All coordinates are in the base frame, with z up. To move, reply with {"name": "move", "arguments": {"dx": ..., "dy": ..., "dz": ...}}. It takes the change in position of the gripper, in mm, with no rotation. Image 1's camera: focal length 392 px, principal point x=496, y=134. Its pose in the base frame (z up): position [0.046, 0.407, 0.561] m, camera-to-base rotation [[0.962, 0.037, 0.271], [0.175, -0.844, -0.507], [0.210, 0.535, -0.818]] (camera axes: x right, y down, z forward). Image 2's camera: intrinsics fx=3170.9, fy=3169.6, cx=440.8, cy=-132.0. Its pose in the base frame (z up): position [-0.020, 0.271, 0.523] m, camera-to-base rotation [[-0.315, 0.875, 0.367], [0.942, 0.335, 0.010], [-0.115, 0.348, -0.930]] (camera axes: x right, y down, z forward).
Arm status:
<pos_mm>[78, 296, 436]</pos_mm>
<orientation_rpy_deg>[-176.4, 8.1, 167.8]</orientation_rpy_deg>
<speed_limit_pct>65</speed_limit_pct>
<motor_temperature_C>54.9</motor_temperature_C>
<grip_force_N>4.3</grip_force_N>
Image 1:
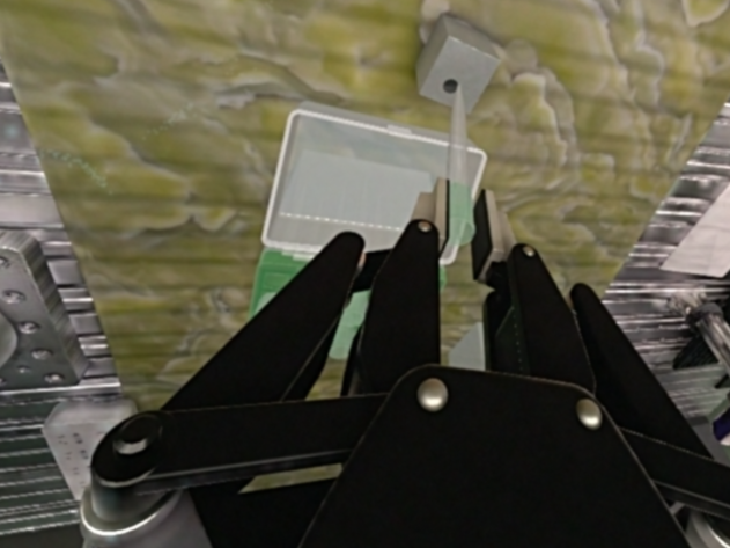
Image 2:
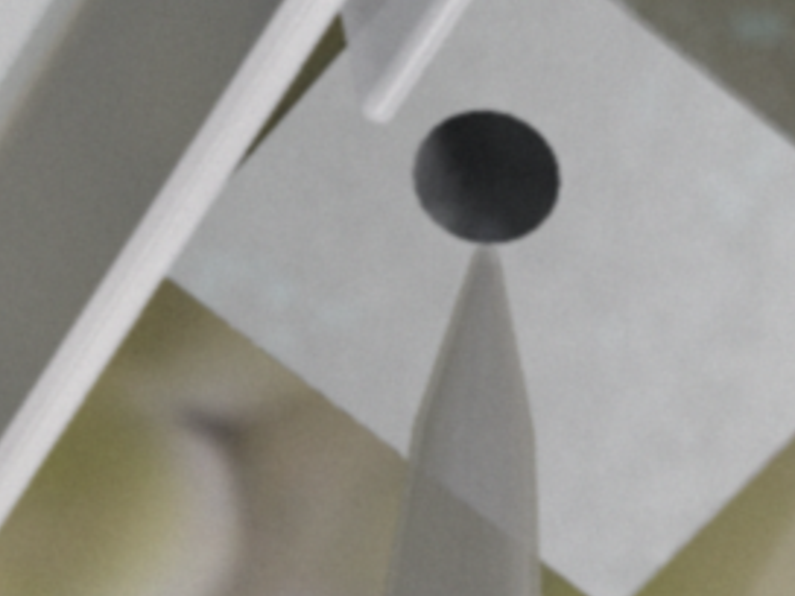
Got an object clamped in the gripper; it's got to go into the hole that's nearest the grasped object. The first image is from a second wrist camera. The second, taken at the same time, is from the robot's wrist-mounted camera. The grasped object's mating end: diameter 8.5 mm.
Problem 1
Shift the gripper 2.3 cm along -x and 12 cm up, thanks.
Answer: {"name": "move", "arguments": {"dx": -23, "dy": 0, "dz": 120}}
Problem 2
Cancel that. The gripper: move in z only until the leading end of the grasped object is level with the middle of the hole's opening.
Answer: {"name": "move", "arguments": {"dx": 0, "dy": 0, "dz": -1}}
